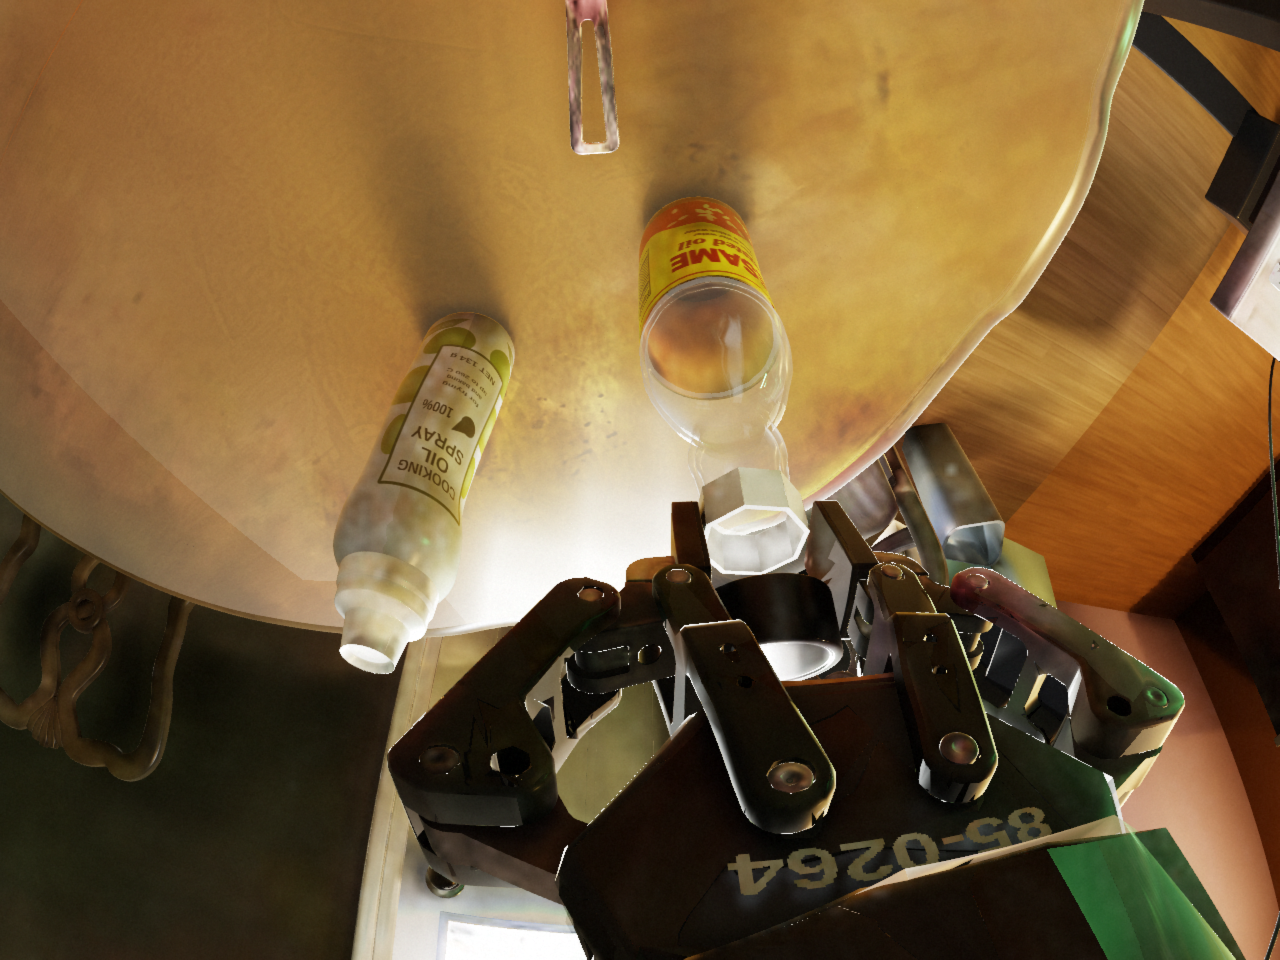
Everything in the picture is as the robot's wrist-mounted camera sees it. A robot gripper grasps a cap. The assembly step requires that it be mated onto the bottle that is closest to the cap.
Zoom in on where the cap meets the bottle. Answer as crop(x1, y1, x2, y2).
crop(630, 410, 920, 700)
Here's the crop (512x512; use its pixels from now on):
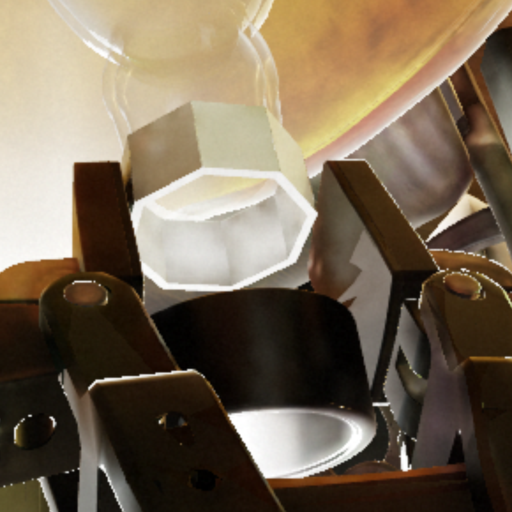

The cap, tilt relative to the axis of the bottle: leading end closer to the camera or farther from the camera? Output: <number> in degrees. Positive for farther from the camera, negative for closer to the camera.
-9.4

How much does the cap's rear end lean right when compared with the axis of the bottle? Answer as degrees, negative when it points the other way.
-1.2

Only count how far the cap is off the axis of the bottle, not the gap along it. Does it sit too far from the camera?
Yes.

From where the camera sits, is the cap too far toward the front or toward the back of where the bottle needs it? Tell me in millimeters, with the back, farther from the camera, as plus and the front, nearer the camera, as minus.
+3.5 mm

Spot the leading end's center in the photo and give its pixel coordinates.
(235, 341)

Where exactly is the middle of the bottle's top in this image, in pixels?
(219, 233)

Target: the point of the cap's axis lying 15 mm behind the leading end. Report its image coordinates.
(248, 439)

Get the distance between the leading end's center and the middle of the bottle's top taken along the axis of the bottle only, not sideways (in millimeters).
17.4 mm

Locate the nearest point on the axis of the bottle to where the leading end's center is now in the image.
(234, 328)
